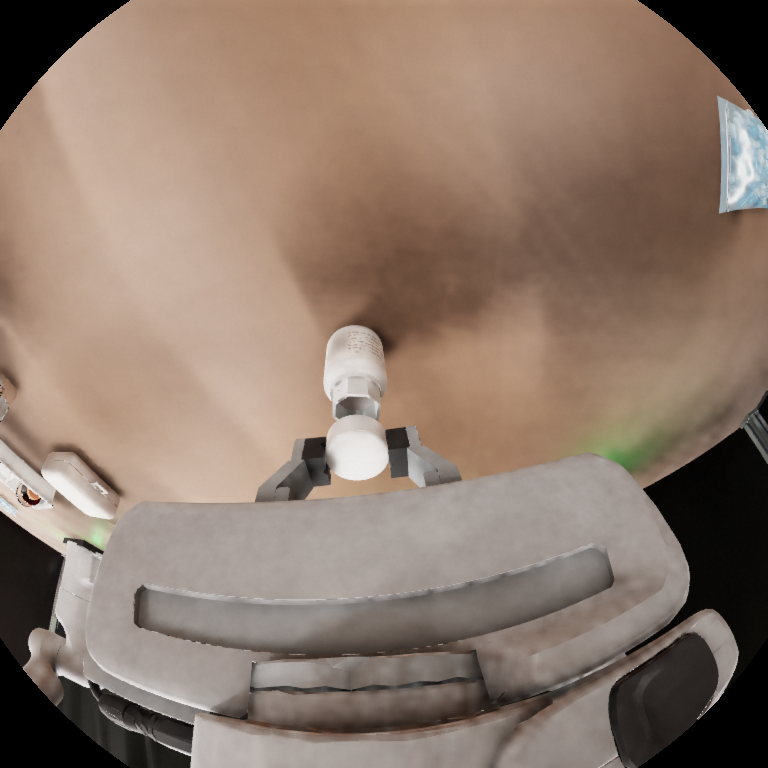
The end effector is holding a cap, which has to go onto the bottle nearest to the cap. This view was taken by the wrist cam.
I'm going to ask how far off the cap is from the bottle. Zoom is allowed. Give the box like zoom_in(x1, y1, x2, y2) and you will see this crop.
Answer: zoom_in(290, 350, 430, 490)
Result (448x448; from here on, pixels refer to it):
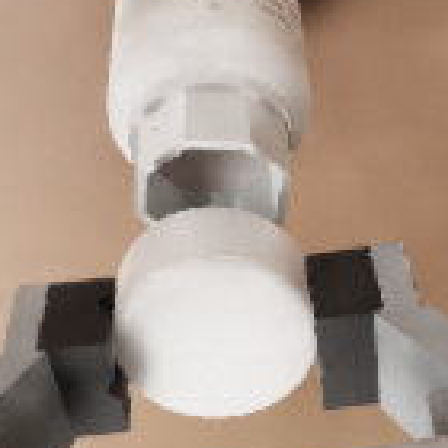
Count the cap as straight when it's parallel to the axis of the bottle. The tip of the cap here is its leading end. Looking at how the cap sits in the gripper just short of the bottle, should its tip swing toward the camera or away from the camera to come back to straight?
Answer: Its tip should swing 16° toward the camera.
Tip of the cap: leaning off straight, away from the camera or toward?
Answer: Away
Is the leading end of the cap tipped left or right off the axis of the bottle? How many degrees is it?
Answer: Right, 1°
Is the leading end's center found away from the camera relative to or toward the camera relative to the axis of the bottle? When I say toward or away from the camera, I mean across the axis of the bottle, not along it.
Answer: Away
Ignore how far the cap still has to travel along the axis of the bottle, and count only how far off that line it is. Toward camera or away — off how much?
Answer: 13 mm away from the camera.
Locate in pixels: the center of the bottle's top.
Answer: [212, 197]
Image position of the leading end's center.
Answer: [214, 287]
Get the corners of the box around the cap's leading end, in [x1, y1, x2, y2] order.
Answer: [119, 206, 310, 360]
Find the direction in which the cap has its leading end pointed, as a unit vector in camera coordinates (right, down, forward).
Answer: [-0.08, -0.44, 0.90]
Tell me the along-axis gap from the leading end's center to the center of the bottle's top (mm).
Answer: 7 mm
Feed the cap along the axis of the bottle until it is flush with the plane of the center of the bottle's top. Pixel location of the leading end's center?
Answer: [213, 255]
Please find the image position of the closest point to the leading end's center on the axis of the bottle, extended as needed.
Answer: [213, 230]
